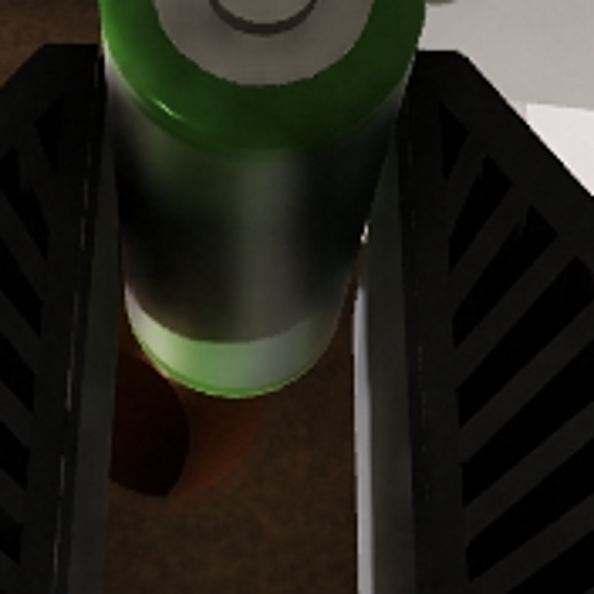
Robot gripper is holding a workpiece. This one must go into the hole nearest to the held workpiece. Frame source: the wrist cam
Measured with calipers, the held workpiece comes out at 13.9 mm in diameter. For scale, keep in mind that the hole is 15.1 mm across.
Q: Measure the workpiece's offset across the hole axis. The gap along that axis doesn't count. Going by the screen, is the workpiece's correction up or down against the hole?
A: The correction is down on the screen.
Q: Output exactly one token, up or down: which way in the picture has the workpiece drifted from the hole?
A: up
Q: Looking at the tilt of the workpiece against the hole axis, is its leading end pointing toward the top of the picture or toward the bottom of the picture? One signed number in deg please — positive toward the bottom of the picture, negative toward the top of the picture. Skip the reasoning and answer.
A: 6
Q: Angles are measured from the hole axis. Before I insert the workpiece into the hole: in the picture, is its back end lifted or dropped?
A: Lifted
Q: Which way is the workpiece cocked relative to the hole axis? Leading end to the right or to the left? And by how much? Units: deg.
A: 10° right
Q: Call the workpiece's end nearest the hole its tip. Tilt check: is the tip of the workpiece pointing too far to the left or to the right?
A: right
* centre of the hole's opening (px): (163,395)
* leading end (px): (233,294)
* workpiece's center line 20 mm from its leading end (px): (242,197)
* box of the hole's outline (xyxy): [65, 296, 260, 496]
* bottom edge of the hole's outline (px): (164,497)
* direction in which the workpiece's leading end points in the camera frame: [0.06, 0.37, 0.93]
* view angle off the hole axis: 12°
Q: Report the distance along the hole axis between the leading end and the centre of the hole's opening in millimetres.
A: Unclear from nearly end-on: about 17 to 34 mm. A look from the side would help.
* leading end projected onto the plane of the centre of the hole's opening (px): (168,347)
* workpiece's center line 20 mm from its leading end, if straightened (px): (306,234)
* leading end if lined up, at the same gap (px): (227,350)
